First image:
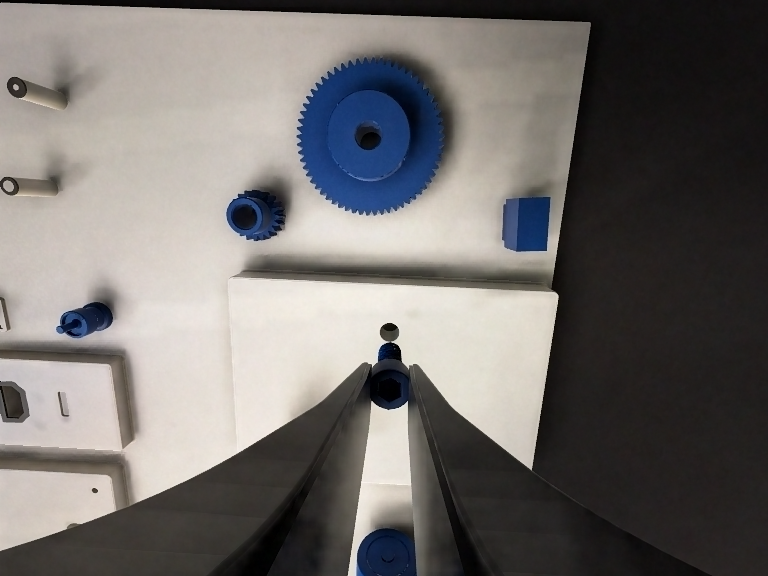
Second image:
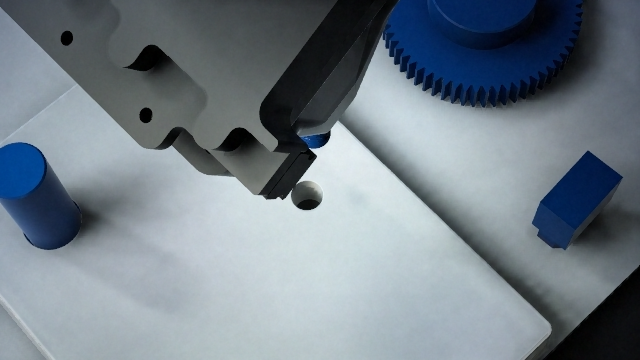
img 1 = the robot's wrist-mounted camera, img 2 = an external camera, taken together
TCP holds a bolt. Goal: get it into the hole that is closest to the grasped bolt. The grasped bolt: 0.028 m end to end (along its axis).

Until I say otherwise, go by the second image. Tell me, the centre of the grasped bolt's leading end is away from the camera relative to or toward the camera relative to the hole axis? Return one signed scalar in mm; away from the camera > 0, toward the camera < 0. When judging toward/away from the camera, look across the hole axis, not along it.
2.5

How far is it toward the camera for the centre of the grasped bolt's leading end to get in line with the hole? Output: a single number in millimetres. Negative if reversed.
2.5

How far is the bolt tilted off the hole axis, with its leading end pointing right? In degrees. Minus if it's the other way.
-1
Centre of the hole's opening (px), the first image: x=389, y=332
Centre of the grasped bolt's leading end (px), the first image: x=389, y=352
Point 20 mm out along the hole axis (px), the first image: x=389, y=349
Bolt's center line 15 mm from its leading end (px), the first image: x=389, y=370
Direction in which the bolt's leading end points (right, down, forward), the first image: [0.02, -0.21, 0.98]
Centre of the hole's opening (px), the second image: x=307, y=195
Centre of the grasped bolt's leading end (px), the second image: x=314, y=134
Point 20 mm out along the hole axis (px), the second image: x=303, y=166
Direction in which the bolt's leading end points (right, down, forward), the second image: [0.02, 0.40, 0.92]
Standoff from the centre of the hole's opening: 33.9 mm
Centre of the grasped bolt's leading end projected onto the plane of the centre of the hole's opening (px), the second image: x=319, y=185
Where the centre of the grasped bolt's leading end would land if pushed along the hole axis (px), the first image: x=390, y=323

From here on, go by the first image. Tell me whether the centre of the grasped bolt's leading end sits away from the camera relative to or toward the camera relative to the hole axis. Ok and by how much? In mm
4.4 mm toward

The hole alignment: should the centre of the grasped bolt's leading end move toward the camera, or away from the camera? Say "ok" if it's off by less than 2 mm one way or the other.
Away
